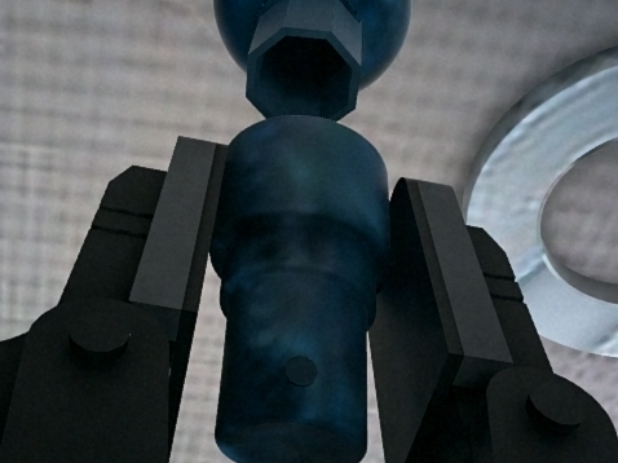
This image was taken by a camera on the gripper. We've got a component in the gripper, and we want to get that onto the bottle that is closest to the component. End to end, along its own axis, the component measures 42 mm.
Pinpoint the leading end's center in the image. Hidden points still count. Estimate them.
x=304, y=172
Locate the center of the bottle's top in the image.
x=302, y=83
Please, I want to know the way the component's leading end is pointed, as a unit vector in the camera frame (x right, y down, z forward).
[0.07, -0.73, 0.68]
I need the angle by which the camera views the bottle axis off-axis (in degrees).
26°
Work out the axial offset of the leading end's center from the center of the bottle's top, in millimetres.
15.2 mm
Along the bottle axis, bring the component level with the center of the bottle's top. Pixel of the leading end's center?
x=310, y=123
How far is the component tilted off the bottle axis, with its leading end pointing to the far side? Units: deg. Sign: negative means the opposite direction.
-15
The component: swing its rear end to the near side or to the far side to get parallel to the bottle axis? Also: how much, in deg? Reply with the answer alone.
Near side, 15°
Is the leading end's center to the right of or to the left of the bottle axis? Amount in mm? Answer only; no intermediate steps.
Right, 2.0 mm
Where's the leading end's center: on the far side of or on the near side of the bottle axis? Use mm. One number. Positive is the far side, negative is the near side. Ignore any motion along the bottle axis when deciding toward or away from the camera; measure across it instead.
7.0
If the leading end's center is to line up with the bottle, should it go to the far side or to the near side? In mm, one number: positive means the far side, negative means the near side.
-7.0
